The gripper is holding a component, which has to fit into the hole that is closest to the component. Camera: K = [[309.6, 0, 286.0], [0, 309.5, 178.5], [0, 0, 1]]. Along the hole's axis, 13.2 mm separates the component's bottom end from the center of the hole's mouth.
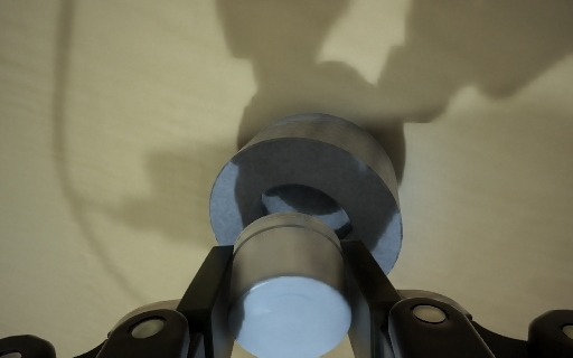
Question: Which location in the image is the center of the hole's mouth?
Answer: (298, 231)
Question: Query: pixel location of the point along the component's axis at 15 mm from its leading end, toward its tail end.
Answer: (288, 296)
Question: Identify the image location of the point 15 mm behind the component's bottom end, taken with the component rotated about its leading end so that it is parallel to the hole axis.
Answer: (273, 295)
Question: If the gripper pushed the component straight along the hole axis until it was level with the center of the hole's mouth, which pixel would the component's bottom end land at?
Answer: (297, 232)
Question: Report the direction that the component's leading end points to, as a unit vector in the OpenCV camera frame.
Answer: [-0.02, -0.43, 0.90]
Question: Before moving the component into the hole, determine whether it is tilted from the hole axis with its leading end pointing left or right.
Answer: Left
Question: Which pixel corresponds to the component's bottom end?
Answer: (287, 257)
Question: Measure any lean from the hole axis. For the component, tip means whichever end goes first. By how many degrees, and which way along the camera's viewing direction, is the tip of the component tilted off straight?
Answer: 5° away from the camera
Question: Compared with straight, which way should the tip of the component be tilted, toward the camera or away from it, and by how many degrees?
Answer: Toward the camera, 5°
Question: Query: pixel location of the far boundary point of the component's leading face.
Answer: (273, 296)
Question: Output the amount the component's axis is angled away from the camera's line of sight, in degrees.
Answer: 40
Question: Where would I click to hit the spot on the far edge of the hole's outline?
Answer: (284, 268)
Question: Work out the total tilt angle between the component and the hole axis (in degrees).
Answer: 16
